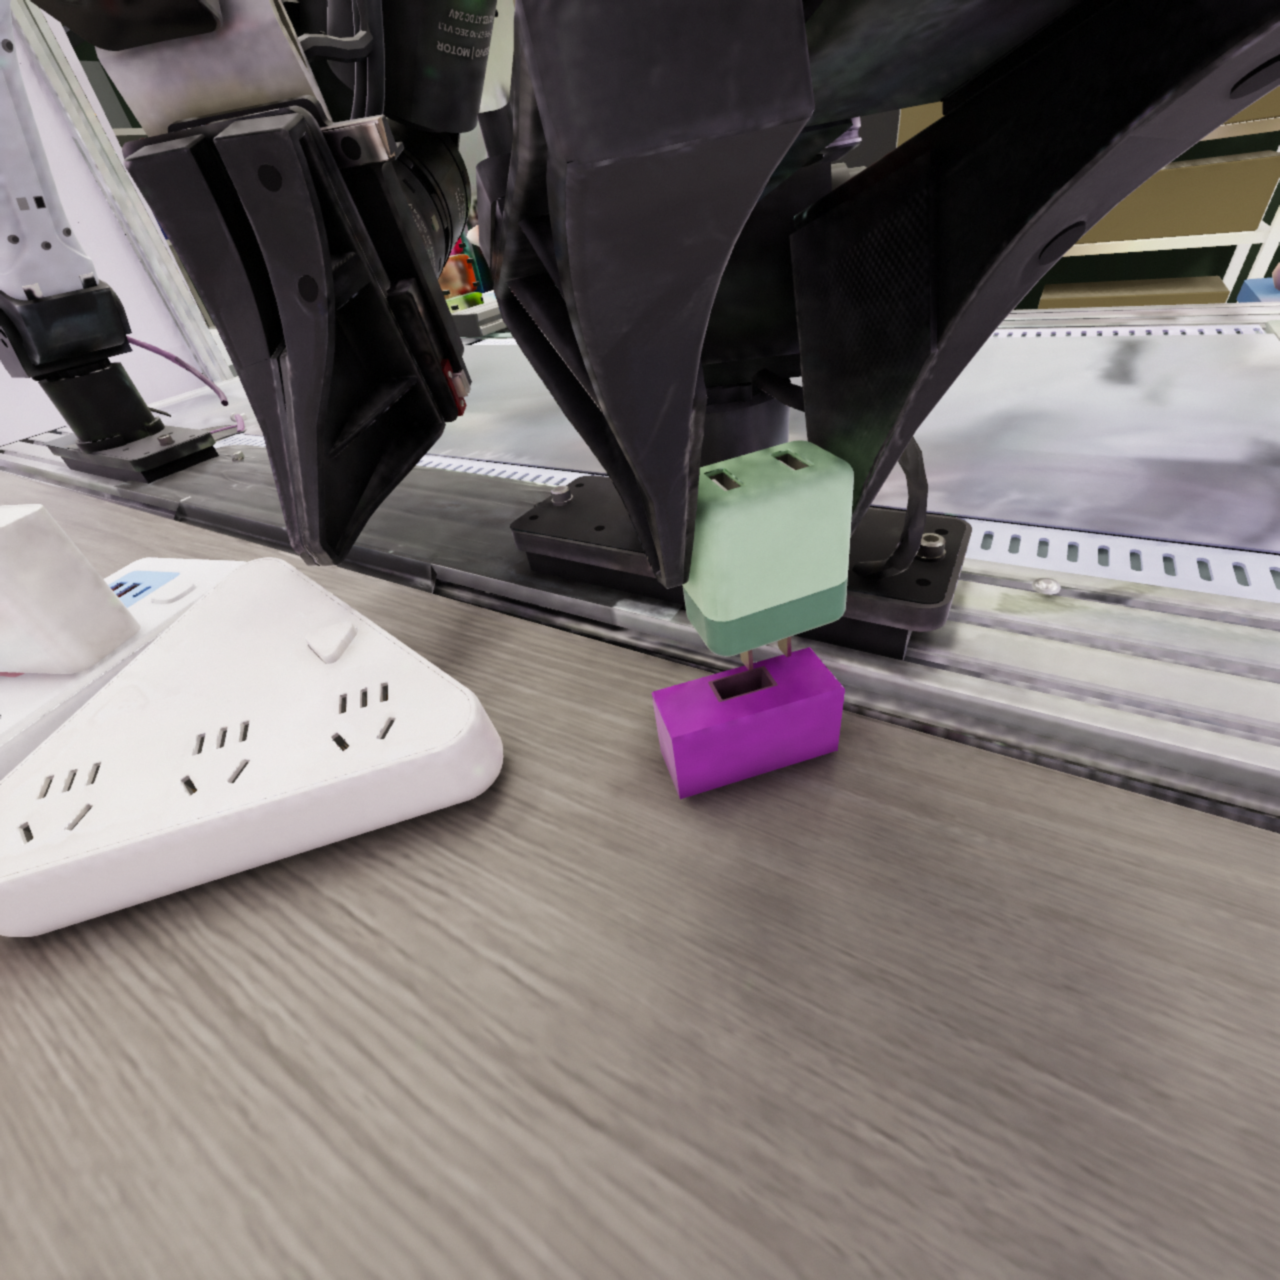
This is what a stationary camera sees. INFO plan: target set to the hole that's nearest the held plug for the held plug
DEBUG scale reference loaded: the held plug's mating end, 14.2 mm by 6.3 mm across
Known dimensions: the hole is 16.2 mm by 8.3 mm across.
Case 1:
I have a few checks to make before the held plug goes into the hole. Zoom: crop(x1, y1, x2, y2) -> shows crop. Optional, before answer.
crop(650, 480, 870, 700)
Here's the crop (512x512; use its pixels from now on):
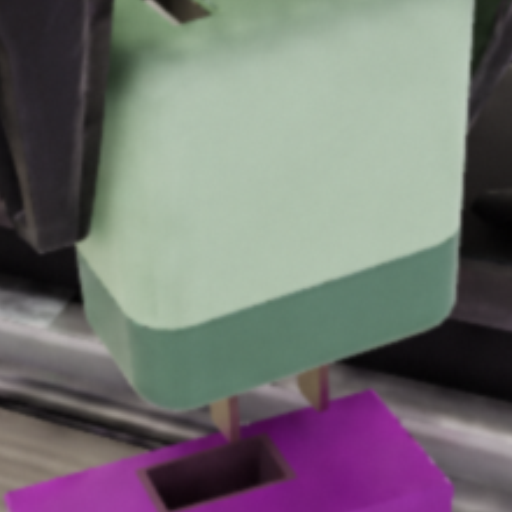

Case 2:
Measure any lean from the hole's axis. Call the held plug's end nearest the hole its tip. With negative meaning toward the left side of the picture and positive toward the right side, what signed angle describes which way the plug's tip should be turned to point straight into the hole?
-2°

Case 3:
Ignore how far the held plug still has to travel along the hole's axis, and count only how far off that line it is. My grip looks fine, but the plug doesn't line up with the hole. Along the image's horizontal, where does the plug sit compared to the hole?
To the right of it.

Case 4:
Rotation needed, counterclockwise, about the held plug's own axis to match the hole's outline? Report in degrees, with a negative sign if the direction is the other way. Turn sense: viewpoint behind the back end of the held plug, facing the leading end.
-2

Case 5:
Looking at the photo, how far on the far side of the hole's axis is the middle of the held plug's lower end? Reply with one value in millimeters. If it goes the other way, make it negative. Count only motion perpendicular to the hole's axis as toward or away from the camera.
+9.0

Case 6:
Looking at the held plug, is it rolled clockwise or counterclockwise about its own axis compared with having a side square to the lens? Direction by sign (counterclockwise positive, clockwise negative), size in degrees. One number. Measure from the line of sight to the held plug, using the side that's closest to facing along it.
+25

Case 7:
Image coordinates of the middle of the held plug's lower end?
(269, 416)

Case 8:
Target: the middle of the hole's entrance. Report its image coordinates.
(215, 473)

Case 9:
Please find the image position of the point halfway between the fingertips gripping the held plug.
(273, 193)

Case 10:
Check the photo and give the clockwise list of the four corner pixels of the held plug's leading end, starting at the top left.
(210, 419), (306, 386), (330, 412), (231, 447)

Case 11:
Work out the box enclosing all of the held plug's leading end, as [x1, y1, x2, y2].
[210, 386, 330, 447]

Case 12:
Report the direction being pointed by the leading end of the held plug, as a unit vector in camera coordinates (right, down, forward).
[0.16, 0.78, 0.61]

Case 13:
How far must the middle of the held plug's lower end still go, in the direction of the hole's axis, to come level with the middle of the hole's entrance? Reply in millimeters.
2.1 mm

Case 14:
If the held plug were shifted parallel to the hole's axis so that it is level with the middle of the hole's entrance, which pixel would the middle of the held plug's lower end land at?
(269, 428)
